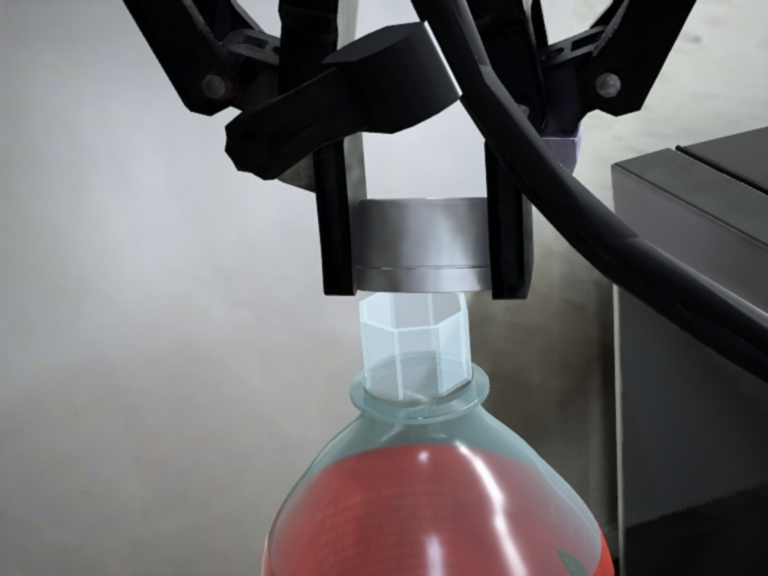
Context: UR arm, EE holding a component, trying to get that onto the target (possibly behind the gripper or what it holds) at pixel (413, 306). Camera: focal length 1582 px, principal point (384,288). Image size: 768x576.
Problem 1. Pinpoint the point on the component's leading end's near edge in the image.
(429,293)
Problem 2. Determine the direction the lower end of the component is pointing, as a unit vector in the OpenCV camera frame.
[0.01, 1.00, 0.06]
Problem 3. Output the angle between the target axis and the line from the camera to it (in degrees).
65°
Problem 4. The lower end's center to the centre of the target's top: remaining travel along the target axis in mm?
6 mm
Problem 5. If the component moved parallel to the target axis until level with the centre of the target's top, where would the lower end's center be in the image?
(428,312)
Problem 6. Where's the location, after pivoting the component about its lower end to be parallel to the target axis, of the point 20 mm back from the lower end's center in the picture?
(420,204)
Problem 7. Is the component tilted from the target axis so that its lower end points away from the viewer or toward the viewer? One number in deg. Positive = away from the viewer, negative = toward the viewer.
-21
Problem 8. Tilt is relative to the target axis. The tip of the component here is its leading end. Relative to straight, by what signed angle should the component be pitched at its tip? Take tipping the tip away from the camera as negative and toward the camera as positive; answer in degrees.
-21°
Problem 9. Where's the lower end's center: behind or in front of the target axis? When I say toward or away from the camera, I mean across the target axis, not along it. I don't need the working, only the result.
in front
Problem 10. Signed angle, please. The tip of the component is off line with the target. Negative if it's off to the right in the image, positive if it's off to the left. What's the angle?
4°
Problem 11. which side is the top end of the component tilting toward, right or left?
right
